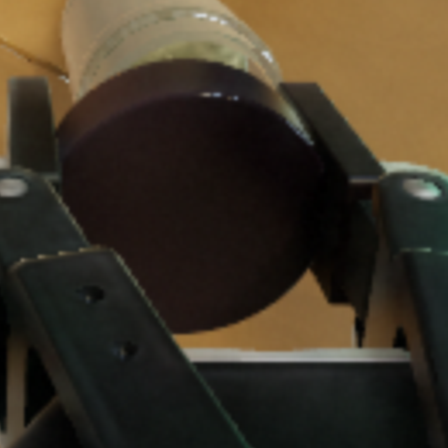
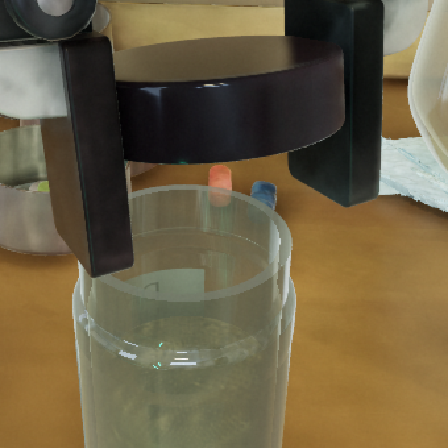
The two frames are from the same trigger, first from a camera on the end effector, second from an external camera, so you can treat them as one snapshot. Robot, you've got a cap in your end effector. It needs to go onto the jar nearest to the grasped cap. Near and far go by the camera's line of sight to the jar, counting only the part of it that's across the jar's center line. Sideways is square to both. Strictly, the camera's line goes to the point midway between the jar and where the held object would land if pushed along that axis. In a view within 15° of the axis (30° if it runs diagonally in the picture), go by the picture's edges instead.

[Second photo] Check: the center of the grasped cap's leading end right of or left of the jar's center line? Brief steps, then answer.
Leading end at (215, 124), jar at (185, 235)
Gap along the axis ≈ 20.0 mm
Pushed straight on, it lands at (213, 223)
Its miss has a component of 28.3 px right
Scale that way ≈ 5.46 px/mm
Offset = 28.3 / 5.46 = 5.2 mm
Answer: Right
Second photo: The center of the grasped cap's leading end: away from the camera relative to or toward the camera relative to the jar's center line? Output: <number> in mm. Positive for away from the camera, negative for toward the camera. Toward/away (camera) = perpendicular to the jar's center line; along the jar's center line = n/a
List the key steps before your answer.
The second photo: leading end at (215, 124), jar at (185, 235)
The first photo: leading end at (174, 179), jar at (192, 131)
Let g be the gap along the axis, d the offset away from the second photo's camera, and s the offset to the right in the second photo
s ≈ 5.2 mm
In the second photo it looks 19.0 mm out along the axis: 0.84 g + 0.54 d - 0.01 s = 19.0
In the first photo it looks -6.3 mm across the axis (right is positive): -0.83 d - 0.55 s = -6.3
Solving: g = 20.0 mm, d = 4.1 mm
Answer: 4.1
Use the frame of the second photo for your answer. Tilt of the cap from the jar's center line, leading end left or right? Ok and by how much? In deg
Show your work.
Leading end at (215, 124)
10 mm back along its center line: (211, 67)
If it were straight, that would be at (217, 69)
The difference has a component of 5.8 px left
At about 5.98 px/mm, that's 5.8 / 5.98 = 1.0 mm
Its tail end leans asin(1.0 / 10) = 6° that way, so its leading end points right
Answer: Right, 6 degrees
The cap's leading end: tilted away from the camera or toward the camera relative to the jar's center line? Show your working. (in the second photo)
If it were straight, the cap would be seen about 66° from end-on
It's seen about 75° from end-on
Its tail end leans 75 - 66 = 9° away from the camera, so its leading end points toward the camera
Answer: Toward
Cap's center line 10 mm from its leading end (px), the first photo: (185, 214)
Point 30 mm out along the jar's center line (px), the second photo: (185, 77)
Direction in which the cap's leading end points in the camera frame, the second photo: [0.07, 0.94, 0.33]
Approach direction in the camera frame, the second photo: [-0.03, 0.88, 0.47]
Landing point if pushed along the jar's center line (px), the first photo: (157, 137)
